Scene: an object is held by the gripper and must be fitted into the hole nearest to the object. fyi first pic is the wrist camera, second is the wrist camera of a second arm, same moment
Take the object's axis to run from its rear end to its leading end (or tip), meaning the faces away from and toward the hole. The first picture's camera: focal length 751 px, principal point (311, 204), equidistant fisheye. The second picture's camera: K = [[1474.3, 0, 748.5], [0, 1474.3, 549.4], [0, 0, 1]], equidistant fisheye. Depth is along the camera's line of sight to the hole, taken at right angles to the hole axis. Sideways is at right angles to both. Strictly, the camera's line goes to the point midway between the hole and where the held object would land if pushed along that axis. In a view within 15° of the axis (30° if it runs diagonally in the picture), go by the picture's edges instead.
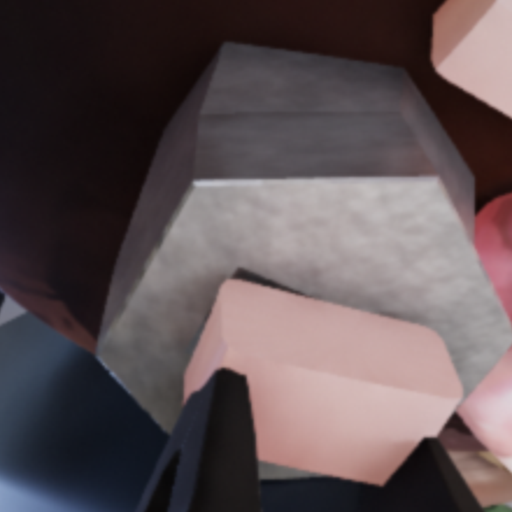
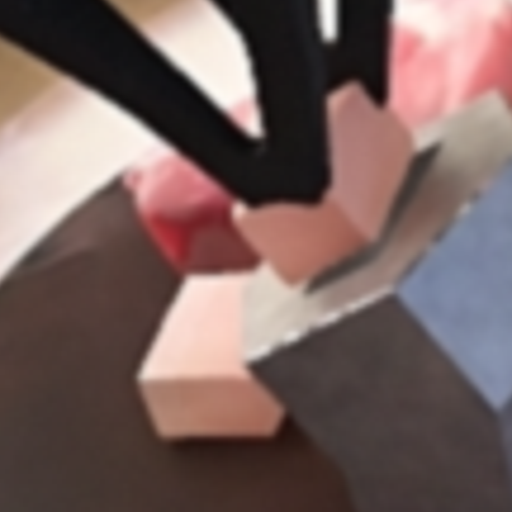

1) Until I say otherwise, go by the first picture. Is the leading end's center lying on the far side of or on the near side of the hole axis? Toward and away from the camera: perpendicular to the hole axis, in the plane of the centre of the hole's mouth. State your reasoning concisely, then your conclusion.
The first picture: leading end at (312, 348), hole at (312, 352)
The second picture: leading end at (355, 216), hole at (372, 215)
Let g be the gap along the axis, d the offset away from the first picture's camera, and s the offset to the right in the first picture
s ≈ 0.1 mm
In the first picture it looks -0.7 mm out along the axis: 0.63 g + 0.78 d = -0.7
In the second picture it looks 2.0 mm out along the axis: 0.95 g + 0.3 s = 2.0
Solving: g = 2.1 mm, d = -2.6 mm
Answer: Near side

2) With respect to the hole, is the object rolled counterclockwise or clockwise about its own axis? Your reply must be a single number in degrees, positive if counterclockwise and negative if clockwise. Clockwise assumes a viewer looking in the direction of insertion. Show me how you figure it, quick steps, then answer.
Across its leading end, its midline runs from (206, 319) to (409, 373)
Matched to the hole, that would run from (213, 306) to (401, 384)
So it's rolled about 9° counterclockwise
Answer: 9

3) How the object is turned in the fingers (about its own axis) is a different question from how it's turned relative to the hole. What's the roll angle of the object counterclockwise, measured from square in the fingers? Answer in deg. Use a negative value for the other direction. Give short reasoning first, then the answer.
Across its leading end, its midline runs from (206, 319) to (409, 373)
Square in the fingers, that would run from (211, 310) to (403, 381)
So it's rolled about 7° counterclockwise
Answer: 7

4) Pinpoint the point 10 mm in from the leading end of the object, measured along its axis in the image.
(319, 387)

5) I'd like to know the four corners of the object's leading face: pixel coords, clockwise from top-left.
(227, 269), (436, 328), (384, 413), (187, 365)

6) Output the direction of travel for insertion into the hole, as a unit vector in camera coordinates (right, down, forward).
[-0.10, -0.45, 0.89]

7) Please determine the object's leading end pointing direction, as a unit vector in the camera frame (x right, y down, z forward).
[-0.11, -0.46, 0.88]

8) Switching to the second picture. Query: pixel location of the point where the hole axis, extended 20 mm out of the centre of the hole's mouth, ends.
(308, 138)

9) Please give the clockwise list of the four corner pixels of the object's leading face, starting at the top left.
(337, 192), (418, 144), (376, 244), (289, 295)

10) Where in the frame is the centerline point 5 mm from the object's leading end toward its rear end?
(339, 196)

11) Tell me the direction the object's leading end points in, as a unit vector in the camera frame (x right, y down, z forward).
[0.49, 0.64, 0.59]

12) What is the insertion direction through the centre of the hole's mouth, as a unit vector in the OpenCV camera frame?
[0.50, 0.63, 0.60]

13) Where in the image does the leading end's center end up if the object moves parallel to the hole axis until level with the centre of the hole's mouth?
(362, 224)

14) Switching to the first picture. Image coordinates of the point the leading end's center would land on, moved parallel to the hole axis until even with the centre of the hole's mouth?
(311, 341)
